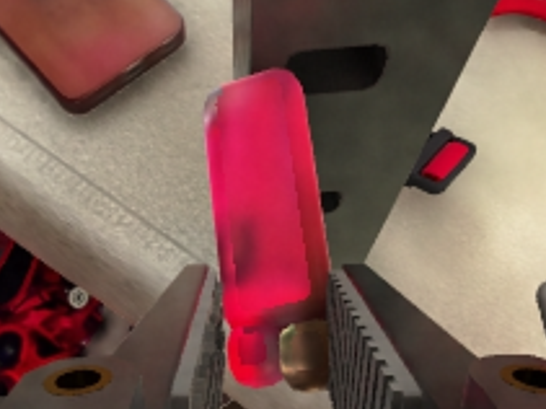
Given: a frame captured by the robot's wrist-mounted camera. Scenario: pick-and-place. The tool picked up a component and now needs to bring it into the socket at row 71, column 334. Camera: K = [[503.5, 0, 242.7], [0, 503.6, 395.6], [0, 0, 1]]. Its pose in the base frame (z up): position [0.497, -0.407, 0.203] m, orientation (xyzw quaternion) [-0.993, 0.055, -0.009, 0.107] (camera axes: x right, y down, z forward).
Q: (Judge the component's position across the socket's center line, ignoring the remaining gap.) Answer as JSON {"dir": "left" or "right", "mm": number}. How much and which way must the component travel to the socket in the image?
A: {"dir": "right", "mm": 20}
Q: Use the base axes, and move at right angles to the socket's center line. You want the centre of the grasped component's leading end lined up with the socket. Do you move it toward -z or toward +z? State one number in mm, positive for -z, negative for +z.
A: 3
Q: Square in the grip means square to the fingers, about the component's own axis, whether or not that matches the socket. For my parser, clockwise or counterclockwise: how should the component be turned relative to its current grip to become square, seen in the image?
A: clockwise
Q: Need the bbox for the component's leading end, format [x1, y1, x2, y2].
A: [209, 64, 293, 111]
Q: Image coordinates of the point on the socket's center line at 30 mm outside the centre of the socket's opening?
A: (353, 177)
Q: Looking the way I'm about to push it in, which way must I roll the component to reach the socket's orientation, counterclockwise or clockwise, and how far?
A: Clockwise, 16°.
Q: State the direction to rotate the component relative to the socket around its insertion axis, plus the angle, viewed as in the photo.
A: clockwise, 16°
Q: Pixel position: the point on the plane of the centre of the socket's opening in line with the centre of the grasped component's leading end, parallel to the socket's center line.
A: (248, 69)
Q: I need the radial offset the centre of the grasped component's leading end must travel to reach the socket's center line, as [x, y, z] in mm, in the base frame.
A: [21.5, 0.0, -2.7]
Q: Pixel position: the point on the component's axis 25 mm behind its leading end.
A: (263, 181)
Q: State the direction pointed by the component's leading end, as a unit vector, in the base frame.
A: [0.00, 1.00, 0.01]
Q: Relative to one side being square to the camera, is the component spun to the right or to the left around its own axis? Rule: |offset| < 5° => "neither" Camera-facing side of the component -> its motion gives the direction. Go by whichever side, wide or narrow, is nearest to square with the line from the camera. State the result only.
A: left
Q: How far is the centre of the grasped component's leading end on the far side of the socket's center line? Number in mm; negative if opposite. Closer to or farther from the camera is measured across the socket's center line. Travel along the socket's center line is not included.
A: -8
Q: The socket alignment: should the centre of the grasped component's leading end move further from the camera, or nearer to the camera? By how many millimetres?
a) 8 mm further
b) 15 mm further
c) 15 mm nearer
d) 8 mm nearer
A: a
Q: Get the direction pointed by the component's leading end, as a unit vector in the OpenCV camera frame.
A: [-0.11, -0.97, 0.20]
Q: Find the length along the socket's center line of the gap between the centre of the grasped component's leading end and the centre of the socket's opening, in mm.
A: 5
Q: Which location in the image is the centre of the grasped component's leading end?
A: (251, 89)
